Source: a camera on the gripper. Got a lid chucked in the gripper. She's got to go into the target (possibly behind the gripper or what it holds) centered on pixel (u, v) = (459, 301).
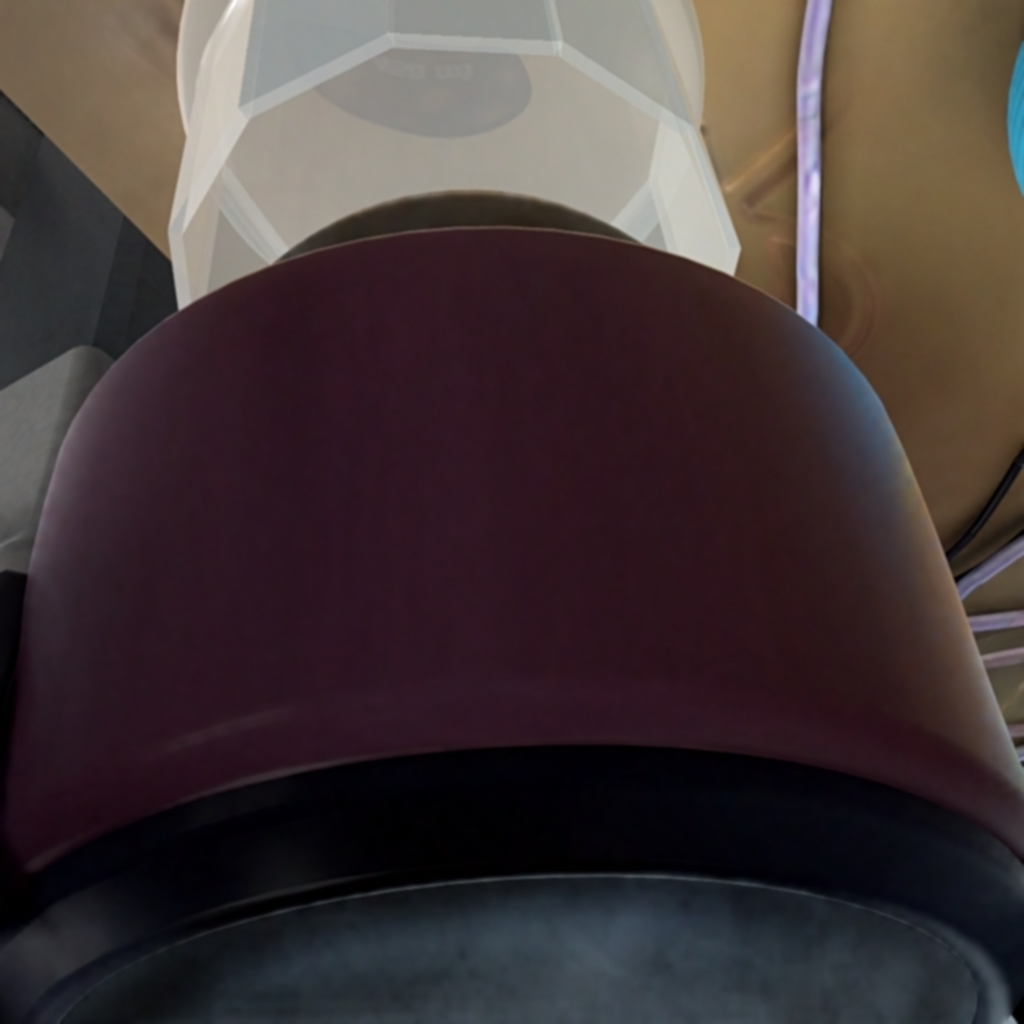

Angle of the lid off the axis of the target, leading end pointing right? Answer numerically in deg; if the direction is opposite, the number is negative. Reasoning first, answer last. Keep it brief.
Leading end at (469, 383)
50 mm back along its center line: (500, 855)
If it were straight, that would be at (506, 852)
The difference has a component of 6.2 px left
At about 14.15 px/mm, that's 6.2 / 14.15 = 0.4 mm
Its rear end leans asin(0.4 / 50) = 0° that way
Final answer: 0
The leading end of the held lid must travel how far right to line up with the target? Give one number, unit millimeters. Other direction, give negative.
-0.4
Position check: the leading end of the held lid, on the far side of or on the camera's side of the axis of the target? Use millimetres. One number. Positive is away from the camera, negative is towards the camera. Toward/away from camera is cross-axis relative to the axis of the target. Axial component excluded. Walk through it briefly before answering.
Leading end at (469, 383), target at (459, 301)
Gap along the axis ≈ 17.3 mm
Pushed straight in, it lands at (460, 278)
Its miss has a component of 23.1 px towards the camera
Scale that way ≈ 7.47 px/mm
Offset = 23.1 / 7.47 = 3.1 mm
Final answer: -3.1
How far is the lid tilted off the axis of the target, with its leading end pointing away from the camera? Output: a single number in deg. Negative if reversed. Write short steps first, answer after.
If it were straight, the lid would be seen about 41° from end-on
It's seen about 42° from end-on
Its rear end leans 42 - 41 = 1° away from the camera, so its leading end points towards the camera
Final answer: -1
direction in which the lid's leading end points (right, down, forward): [-0.07, -0.74, 0.67]
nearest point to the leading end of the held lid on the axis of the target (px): (467, 407)
